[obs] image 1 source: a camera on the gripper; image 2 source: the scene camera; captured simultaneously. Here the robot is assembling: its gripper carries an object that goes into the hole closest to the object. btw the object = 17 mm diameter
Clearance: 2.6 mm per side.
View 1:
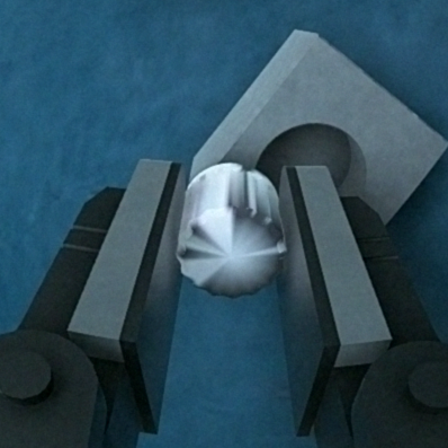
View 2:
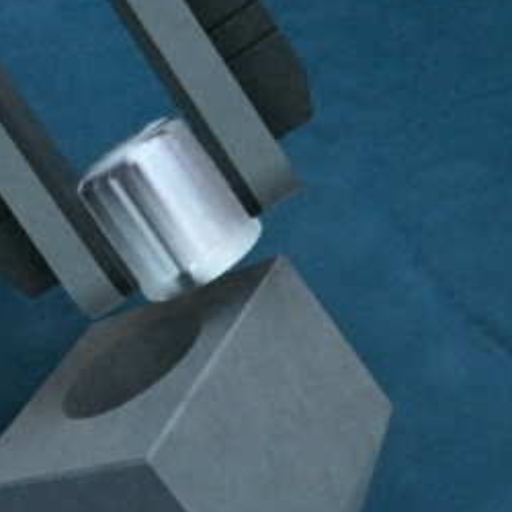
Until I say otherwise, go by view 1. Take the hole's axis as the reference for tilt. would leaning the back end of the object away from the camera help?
yes

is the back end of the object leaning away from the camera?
no

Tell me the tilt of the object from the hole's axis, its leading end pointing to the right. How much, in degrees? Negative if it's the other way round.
0.4
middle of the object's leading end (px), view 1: (231, 208)
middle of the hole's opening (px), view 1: (311, 178)
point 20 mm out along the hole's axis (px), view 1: (337, 225)
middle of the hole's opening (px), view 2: (129, 364)
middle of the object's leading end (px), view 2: (201, 260)
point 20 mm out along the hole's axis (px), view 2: (40, 248)
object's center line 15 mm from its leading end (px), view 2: (136, 169)
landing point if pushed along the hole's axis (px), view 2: (225, 293)
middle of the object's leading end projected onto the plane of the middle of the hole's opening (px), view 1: (230, 195)

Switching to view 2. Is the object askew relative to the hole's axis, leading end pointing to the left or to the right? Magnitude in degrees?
left, 0.8°

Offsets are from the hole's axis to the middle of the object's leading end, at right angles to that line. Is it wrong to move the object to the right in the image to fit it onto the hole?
Yes

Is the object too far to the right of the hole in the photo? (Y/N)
Y
